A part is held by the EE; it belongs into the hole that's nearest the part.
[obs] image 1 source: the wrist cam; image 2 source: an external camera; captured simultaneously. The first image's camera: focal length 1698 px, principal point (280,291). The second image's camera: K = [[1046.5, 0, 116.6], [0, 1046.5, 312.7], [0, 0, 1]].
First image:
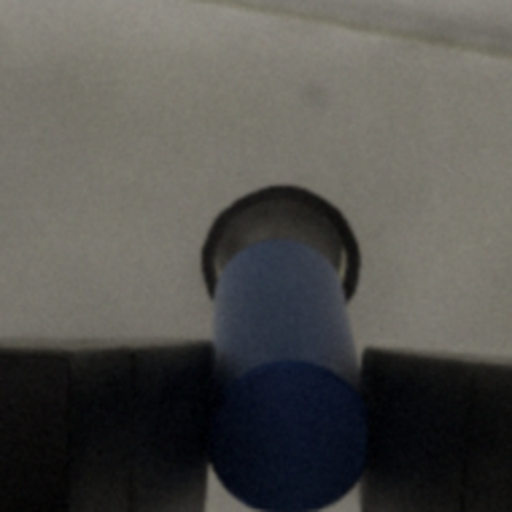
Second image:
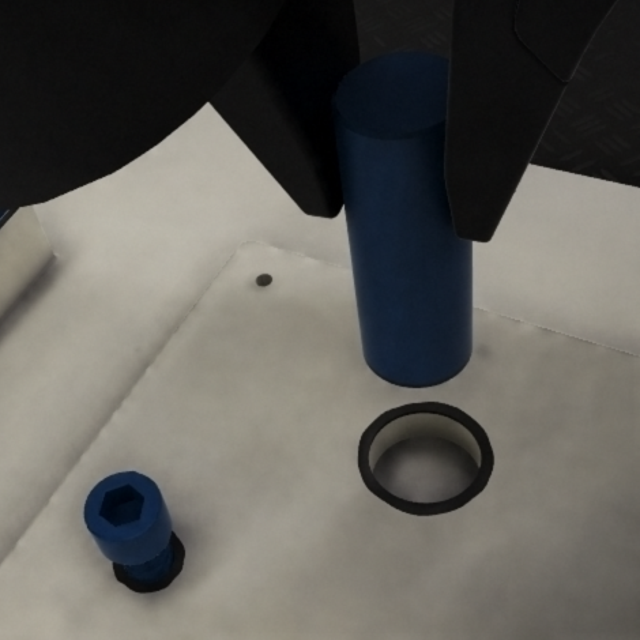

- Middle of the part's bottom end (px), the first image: (278,299)
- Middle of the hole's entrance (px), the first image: (280,263)
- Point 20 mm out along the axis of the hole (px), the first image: (282,304)
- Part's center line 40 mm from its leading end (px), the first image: (287,410)
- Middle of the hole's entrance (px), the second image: (423,455)
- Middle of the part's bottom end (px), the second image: (416,347)
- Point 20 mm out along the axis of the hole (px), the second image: (417,384)
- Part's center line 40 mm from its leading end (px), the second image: (403,146)
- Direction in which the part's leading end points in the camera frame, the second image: [0.25, 0.64, 0.73]
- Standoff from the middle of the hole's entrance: 26 mm
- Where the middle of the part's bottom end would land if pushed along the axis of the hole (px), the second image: (424,442)
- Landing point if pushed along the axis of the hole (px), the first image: (276,246)
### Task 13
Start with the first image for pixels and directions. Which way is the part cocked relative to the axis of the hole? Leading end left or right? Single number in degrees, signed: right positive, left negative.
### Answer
-1
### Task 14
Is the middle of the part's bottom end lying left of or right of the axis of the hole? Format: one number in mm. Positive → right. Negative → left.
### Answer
0
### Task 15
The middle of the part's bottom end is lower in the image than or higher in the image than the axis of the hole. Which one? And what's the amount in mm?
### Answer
Higher, 2 mm
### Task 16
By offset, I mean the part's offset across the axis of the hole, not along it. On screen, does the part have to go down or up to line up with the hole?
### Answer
Down
